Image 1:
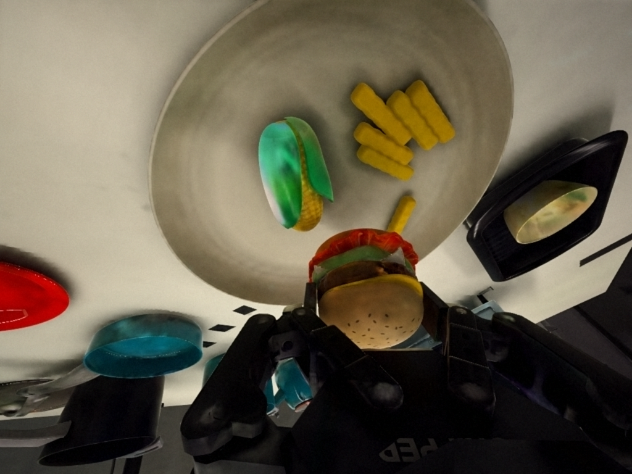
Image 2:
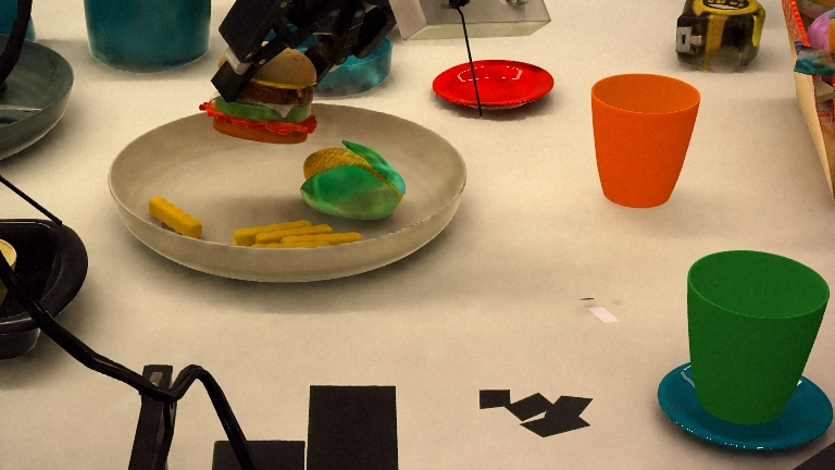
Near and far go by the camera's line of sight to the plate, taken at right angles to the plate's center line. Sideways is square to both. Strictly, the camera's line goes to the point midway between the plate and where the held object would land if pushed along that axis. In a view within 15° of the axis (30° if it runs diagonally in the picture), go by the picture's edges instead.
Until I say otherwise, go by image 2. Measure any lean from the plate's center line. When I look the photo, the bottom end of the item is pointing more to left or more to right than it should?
left
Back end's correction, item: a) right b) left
b
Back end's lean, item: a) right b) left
a
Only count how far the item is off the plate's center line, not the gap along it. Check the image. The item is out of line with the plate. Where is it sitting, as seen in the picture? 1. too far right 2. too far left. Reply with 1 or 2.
2
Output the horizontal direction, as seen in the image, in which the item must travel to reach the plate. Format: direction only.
right
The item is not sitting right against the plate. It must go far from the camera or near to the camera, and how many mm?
Near to the camera, by 13.9 mm.
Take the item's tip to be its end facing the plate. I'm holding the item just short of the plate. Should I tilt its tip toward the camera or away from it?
Away from the camera.
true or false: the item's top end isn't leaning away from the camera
false
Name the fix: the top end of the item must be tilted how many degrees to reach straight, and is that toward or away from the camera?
12 degrees toward the camera
